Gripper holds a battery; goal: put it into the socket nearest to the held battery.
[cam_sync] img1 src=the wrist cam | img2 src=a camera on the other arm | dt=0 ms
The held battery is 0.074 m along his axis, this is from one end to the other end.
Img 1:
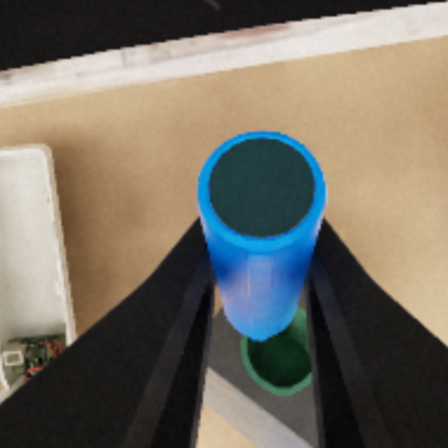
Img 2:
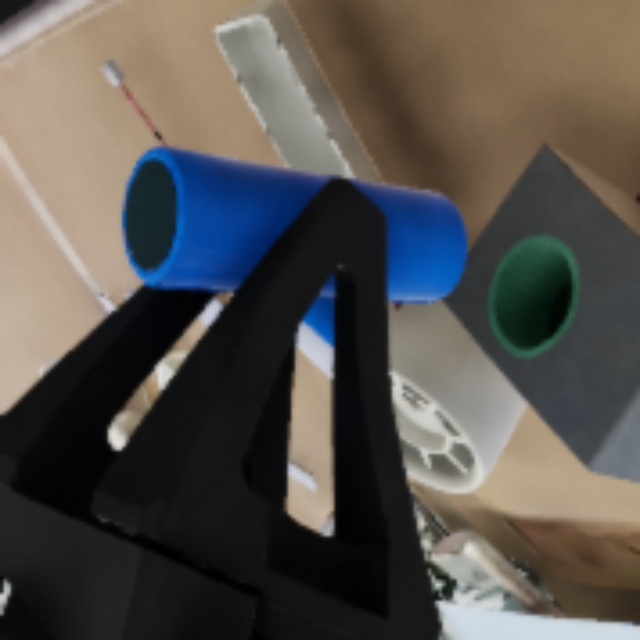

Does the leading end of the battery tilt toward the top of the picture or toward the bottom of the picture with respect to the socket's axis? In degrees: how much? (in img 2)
Up, 13°
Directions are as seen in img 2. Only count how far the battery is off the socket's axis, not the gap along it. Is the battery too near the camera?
No
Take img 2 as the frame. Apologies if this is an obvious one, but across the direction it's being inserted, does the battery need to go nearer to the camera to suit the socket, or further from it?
nearer
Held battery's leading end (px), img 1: (260,297)
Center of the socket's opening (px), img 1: (282,345)
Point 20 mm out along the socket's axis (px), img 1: (285,316)
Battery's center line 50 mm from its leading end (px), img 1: (261,236)
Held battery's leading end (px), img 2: (434,248)
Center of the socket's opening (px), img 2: (532,296)
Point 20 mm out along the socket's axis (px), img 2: (476,270)
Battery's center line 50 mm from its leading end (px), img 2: (253,228)
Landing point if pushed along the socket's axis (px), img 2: (509,283)
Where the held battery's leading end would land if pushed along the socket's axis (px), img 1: (259,337)
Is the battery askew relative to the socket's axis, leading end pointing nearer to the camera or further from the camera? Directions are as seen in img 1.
Further
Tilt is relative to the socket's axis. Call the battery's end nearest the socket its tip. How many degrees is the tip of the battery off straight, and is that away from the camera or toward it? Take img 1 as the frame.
13°, away from the camera
